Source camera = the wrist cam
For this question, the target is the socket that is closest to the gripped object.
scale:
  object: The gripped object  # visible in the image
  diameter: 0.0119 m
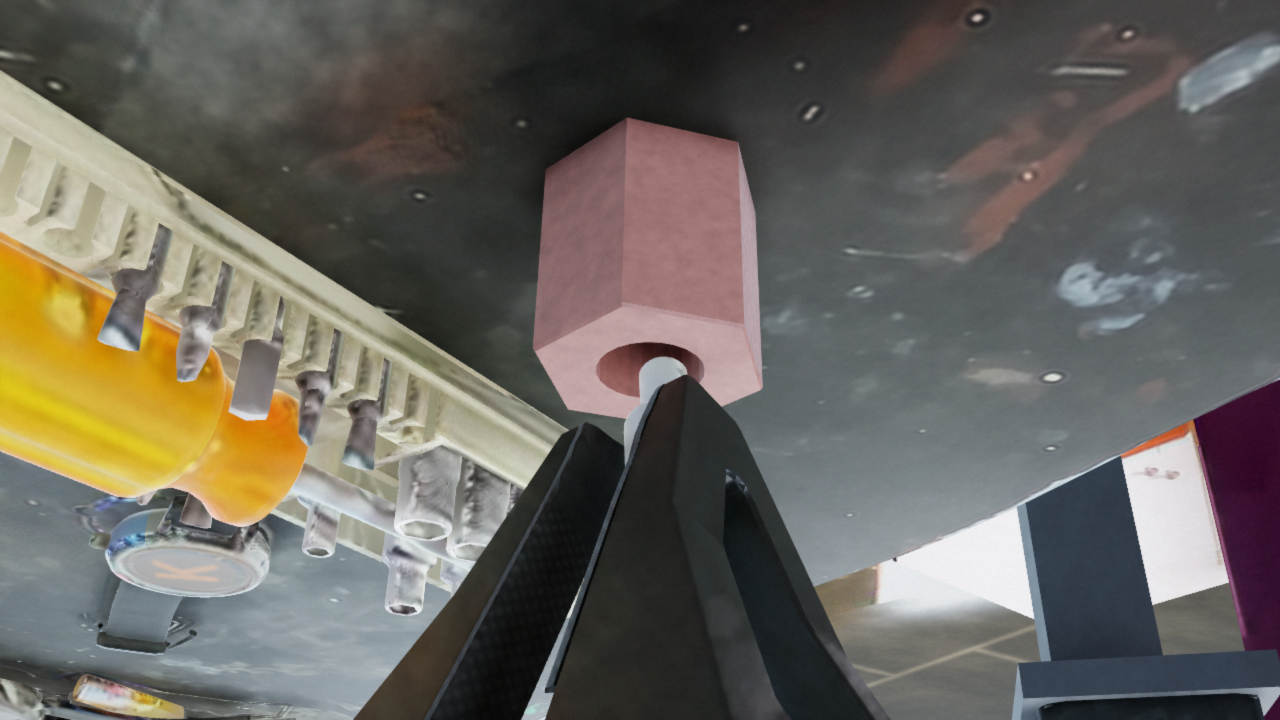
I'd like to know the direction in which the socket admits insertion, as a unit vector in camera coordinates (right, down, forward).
[0.02, -0.85, 0.52]
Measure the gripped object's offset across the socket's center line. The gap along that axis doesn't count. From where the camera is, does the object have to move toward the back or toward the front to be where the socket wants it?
back
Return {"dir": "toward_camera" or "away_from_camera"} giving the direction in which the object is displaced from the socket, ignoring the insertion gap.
{"dir": "toward_camera"}
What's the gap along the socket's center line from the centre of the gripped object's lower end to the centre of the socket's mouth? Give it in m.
0.008 m
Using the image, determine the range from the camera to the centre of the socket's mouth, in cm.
19.3 cm
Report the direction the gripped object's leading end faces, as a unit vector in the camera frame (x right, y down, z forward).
[-0.03, -0.66, 0.75]
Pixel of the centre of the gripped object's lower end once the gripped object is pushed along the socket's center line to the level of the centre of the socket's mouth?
[663, 327]
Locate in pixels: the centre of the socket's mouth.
[650, 371]
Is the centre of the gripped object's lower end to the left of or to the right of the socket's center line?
right
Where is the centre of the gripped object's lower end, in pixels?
[663, 373]
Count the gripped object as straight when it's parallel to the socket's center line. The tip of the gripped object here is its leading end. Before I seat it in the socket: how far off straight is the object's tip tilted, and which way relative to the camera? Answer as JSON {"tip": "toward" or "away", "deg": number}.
{"tip": "away", "deg": 17.4}
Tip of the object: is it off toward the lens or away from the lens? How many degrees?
Away from the lens, 17.4°
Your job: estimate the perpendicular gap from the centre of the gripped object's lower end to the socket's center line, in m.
0.013
